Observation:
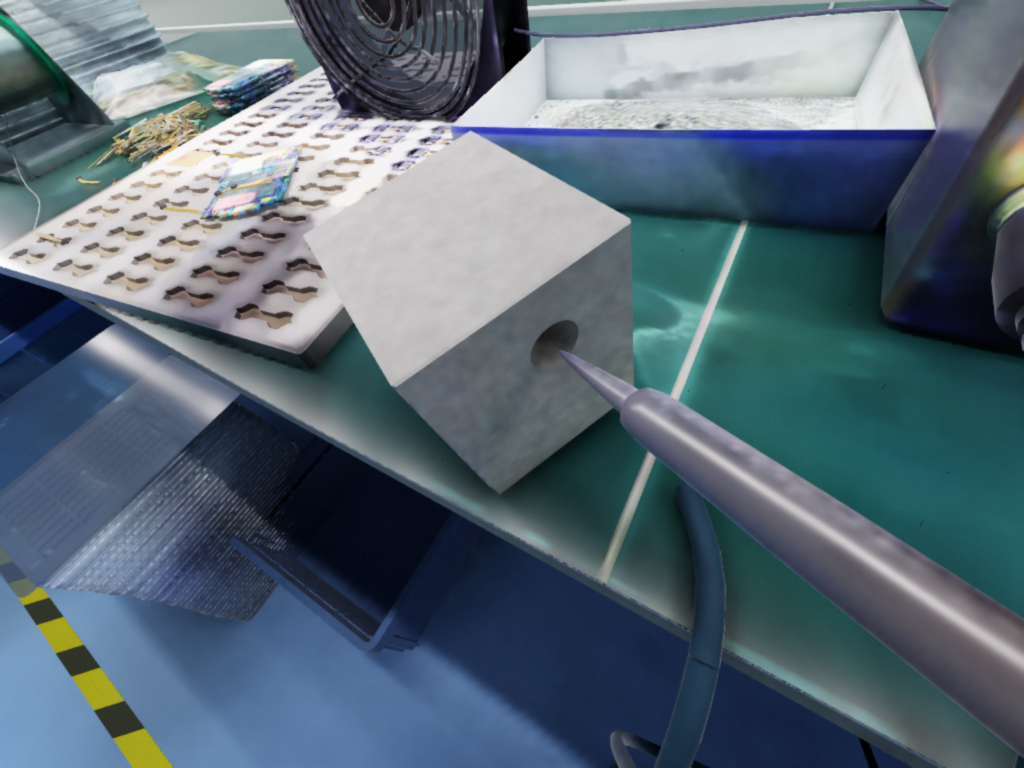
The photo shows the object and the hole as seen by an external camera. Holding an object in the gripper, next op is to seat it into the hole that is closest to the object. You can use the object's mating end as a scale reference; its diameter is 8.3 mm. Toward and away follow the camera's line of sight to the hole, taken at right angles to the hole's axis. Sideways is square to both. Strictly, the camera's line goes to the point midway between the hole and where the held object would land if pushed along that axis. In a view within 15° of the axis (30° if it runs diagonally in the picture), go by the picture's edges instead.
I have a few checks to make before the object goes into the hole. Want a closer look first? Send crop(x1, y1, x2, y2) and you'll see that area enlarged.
crop(500, 280, 650, 430)
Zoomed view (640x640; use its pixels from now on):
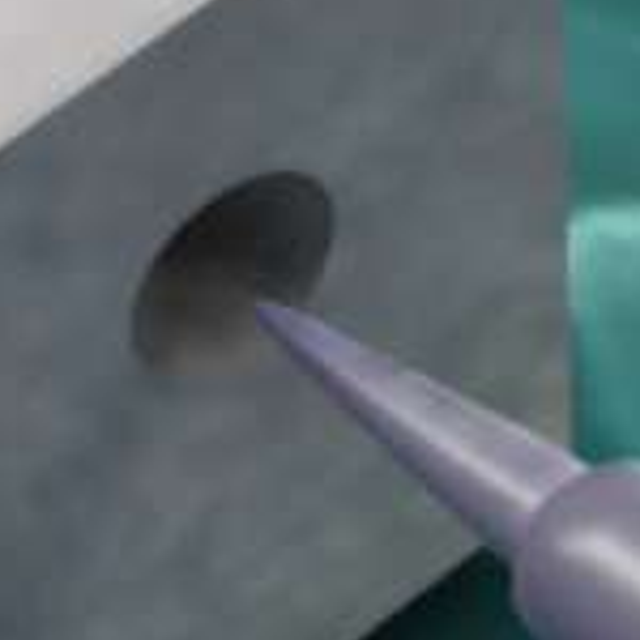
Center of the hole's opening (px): (234, 280)
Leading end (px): (250, 300)
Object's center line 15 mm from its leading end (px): (463, 454)
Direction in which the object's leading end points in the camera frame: [-0.46, -0.46, 0.76]
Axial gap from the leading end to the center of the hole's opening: 1.3 mm
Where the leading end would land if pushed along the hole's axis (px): (232, 284)
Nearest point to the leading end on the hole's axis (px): (252, 297)
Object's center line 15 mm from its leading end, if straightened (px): (473, 514)

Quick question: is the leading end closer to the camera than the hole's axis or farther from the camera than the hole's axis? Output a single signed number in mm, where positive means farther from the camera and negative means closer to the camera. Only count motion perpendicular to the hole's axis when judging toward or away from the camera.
0.1

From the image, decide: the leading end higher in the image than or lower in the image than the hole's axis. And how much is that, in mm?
Lower, 0.2 mm

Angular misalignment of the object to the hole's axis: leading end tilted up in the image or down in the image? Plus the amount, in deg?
Down, 5°

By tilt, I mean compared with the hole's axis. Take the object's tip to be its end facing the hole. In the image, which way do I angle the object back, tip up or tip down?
Tip up

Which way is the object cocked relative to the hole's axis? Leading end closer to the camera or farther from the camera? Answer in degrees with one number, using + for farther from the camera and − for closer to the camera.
14

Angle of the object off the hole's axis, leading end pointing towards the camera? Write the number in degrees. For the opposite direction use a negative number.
-14
